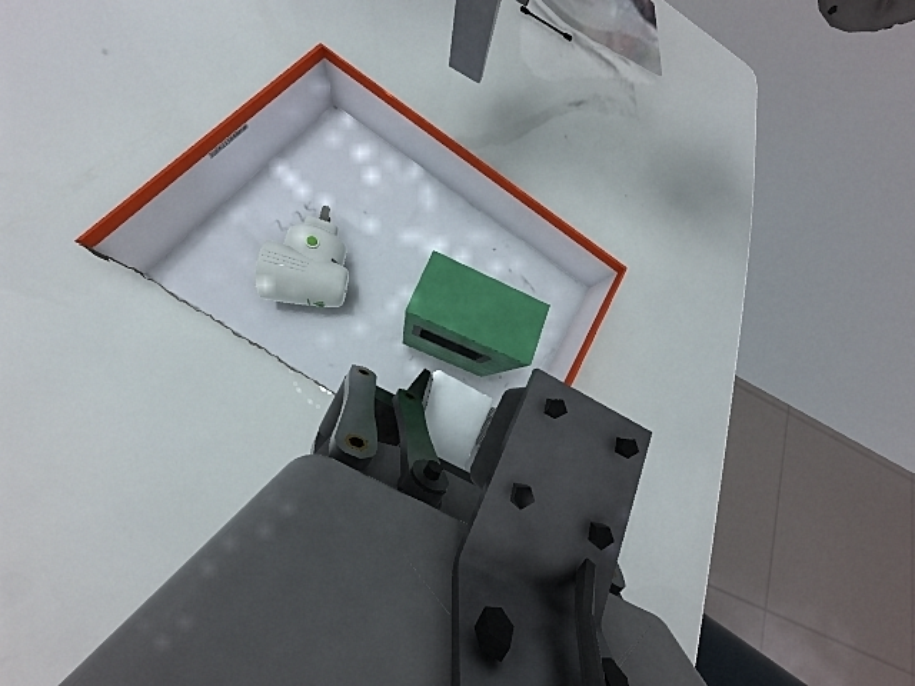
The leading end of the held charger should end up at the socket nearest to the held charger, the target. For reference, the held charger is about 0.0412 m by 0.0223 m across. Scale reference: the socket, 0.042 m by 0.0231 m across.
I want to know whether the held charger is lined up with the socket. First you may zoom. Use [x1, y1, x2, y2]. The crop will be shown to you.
[360, 250, 560, 450]
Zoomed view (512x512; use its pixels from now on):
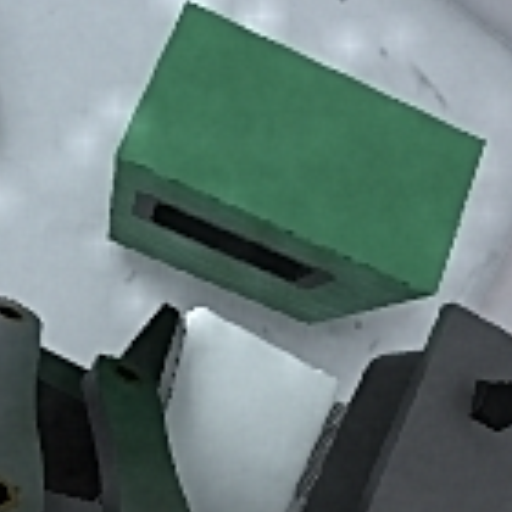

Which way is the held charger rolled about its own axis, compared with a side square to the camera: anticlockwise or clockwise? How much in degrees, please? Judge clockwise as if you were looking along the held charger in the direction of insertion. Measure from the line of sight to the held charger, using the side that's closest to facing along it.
Clockwise, 12°

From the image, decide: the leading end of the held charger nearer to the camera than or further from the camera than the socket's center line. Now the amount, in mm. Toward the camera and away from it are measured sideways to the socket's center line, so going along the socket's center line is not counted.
Hard to tell from this view: somewhere between 3.0 mm further and 20.0 mm further. I'd look again from closer, or from another side.

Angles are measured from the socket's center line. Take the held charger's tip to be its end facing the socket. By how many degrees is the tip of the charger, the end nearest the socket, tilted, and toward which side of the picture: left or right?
5° to the right
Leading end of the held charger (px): (262, 346)
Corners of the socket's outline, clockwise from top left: (156, 200), (318, 270), (292, 282), (149, 220)
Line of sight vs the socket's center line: 77°
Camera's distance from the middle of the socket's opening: 18.3 cm
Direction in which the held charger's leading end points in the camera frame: [0.44, -0.85, 0.29]
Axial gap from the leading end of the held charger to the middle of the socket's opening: 19.8 mm
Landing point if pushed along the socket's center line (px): (289, 276)
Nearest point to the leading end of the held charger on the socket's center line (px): (200, 317)
